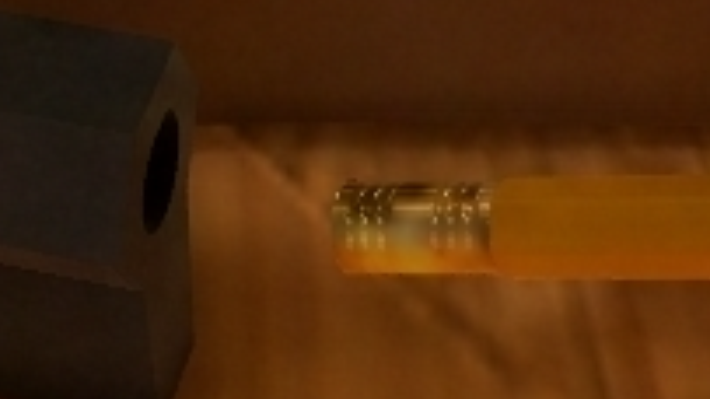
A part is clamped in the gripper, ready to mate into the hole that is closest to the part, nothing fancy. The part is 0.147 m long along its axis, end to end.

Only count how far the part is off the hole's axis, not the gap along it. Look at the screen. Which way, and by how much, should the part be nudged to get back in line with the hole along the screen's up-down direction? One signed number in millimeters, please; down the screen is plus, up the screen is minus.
-2 mm

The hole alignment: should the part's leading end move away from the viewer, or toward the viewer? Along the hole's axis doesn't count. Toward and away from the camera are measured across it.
Away

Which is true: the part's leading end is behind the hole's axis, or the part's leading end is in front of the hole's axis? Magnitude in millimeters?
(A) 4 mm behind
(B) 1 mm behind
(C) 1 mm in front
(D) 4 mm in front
D

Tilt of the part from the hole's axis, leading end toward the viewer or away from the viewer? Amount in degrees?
Away, 15.8°

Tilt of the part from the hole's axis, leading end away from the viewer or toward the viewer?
Away

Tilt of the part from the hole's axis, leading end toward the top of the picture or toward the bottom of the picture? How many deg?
Down, 10.2°

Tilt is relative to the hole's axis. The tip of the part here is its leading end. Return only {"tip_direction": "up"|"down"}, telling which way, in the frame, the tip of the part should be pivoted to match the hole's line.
{"tip_direction": "up"}
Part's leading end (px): x=348, y=226
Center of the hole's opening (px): x=161, y=171
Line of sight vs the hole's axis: 76.0°
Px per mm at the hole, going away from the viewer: 2.9
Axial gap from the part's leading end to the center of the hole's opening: 17 mm
